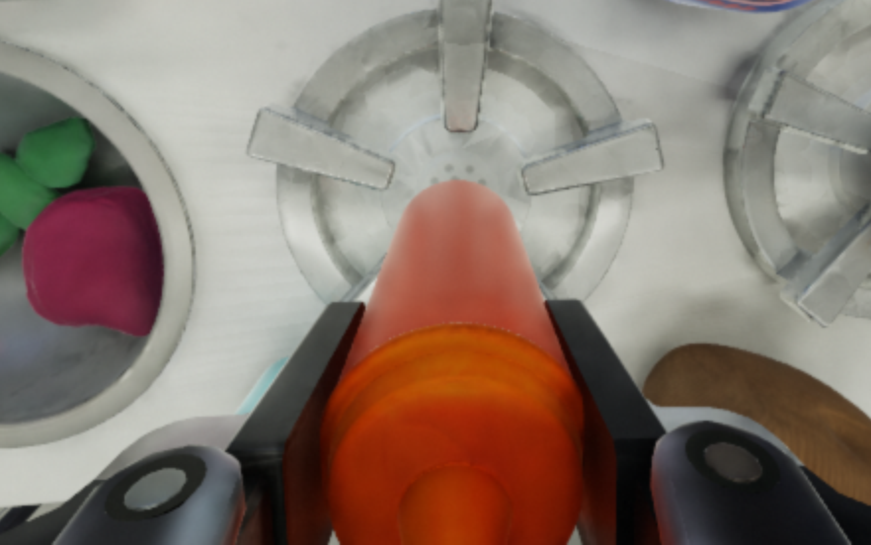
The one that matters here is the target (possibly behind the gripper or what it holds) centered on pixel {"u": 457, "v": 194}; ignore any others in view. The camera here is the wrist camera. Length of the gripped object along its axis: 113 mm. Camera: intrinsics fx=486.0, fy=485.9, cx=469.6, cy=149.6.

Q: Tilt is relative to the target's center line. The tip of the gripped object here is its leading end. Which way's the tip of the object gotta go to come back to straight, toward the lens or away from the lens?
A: Toward

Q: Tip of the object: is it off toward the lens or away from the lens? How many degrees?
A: Away from the lens, 2°

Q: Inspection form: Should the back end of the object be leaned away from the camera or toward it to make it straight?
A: The back end should be leaned 2° away from the camera.

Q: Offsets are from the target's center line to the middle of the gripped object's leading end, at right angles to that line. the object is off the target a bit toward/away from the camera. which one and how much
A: away, 5 mm

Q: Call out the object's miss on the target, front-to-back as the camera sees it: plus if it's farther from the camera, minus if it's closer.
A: +5 mm

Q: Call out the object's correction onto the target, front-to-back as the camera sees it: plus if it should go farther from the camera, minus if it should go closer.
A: -5 mm
